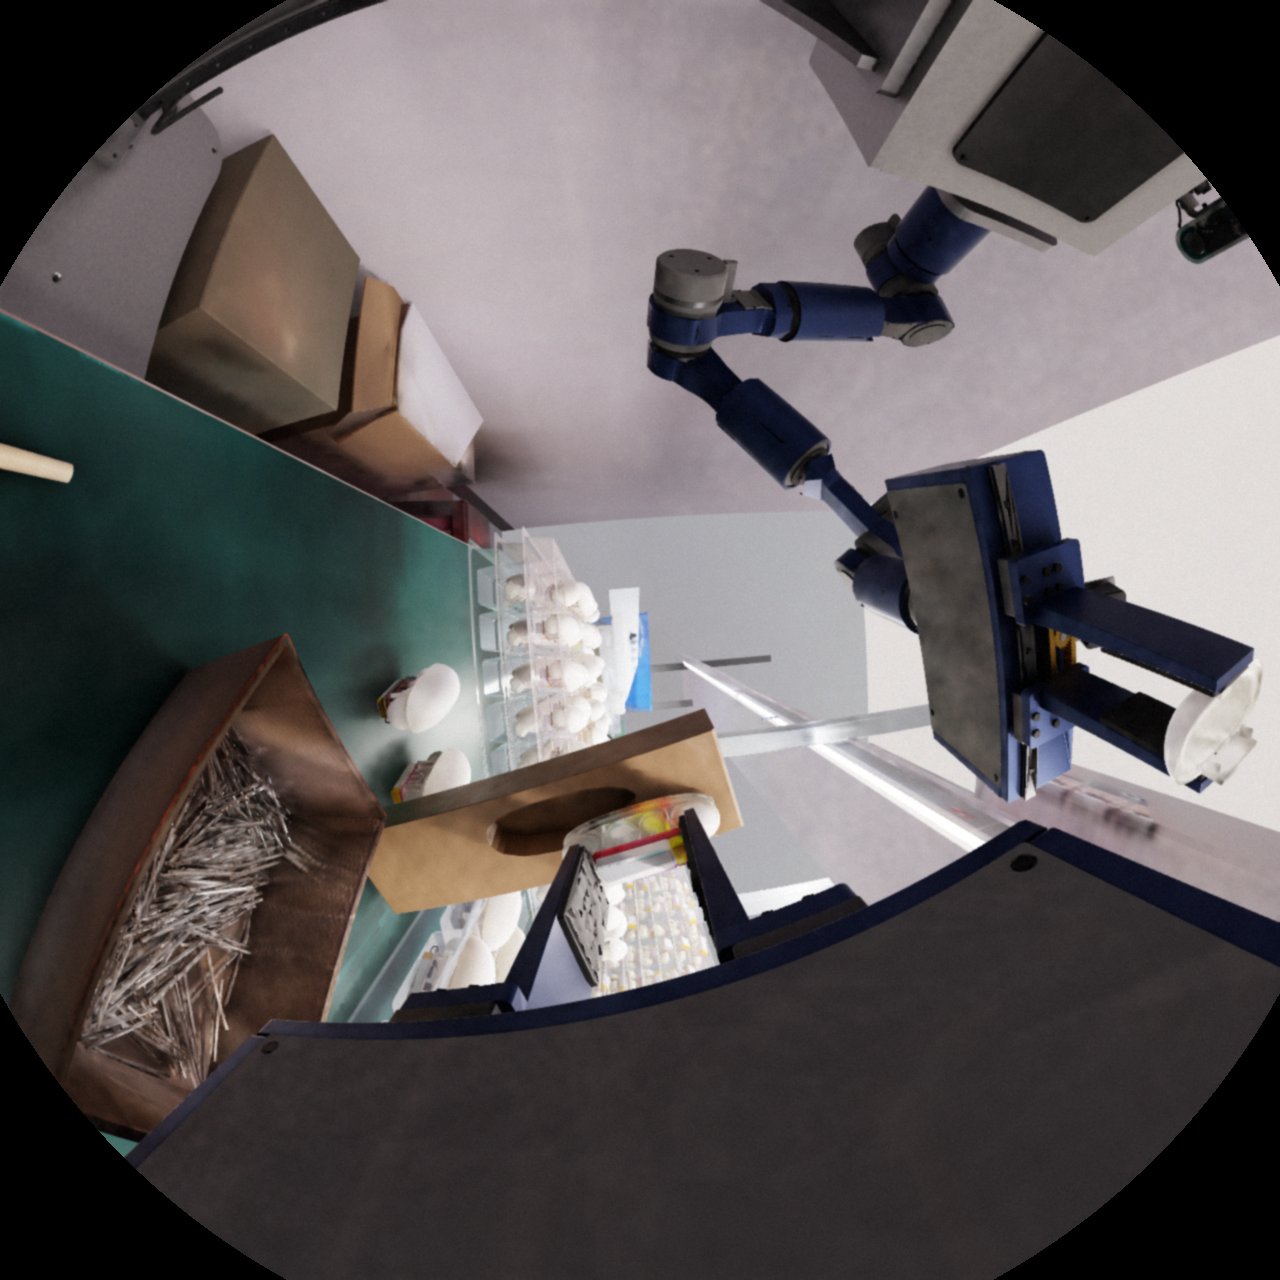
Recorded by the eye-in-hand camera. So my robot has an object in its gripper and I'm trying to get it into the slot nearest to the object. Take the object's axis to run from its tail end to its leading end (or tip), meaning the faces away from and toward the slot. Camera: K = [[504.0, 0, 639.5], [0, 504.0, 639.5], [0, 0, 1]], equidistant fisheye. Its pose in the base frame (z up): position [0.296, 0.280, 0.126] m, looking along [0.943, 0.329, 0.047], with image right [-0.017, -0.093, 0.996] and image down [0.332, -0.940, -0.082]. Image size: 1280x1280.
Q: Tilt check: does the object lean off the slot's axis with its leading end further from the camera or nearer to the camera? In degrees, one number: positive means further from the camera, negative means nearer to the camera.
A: -1
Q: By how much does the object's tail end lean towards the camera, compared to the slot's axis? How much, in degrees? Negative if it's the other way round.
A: -1
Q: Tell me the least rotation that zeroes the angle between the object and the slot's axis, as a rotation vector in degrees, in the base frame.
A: [0, 0, -1]
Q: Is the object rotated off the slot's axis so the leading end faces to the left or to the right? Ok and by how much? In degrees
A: 0°
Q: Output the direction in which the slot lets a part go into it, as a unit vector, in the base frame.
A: [0.83, 0.55, 0.00]
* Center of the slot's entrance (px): [561, 823]
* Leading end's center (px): [638, 827]
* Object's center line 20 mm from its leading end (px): [642, 861]
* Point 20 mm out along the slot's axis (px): [557, 855]
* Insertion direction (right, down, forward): [-0.07, -0.24, 0.97]
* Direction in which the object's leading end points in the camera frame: [-0.07, -0.26, 0.96]
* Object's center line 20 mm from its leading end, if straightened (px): [642, 860]
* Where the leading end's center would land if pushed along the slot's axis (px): [638, 823]
